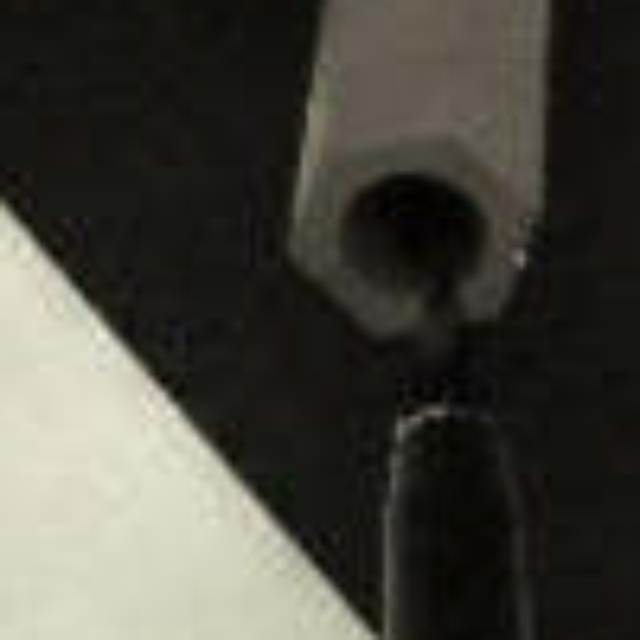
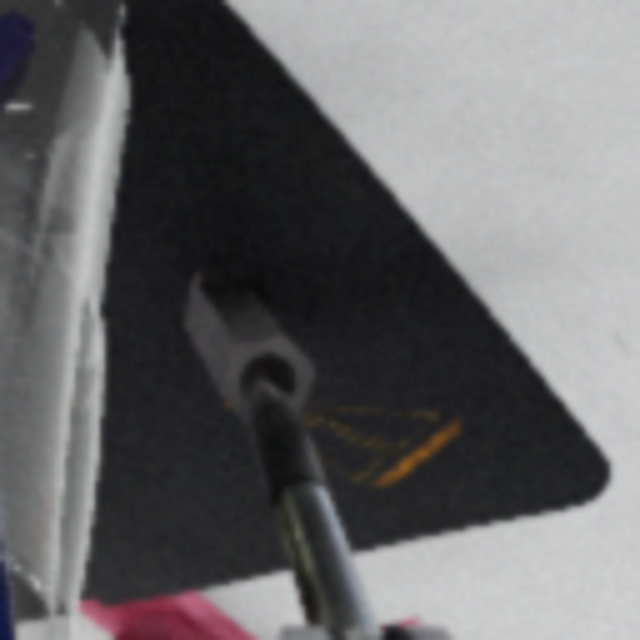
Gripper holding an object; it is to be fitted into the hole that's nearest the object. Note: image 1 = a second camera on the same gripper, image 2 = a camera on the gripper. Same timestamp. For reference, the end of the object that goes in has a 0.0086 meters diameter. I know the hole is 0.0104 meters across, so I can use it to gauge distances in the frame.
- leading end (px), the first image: (441, 283)
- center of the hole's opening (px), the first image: (413, 235)
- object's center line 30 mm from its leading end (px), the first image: (453, 551)
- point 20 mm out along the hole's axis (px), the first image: (397, 402)
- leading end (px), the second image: (260, 383)
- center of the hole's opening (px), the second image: (268, 381)
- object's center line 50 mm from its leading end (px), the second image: (289, 468)
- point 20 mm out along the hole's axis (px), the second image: (287, 410)
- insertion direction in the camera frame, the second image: [-0.07, -0.32, 0.94]
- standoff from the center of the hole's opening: 4.8 mm
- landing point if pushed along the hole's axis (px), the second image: (256, 377)
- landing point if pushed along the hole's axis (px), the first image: (444, 245)

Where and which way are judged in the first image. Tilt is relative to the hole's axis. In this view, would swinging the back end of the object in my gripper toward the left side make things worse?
No

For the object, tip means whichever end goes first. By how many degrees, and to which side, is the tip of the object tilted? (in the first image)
4° to the left

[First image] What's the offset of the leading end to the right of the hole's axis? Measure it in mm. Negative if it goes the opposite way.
2.2

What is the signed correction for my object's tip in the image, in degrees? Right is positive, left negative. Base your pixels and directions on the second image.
-4°

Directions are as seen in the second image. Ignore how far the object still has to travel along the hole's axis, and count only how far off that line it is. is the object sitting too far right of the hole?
no

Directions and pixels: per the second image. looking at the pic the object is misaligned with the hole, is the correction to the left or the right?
to the right
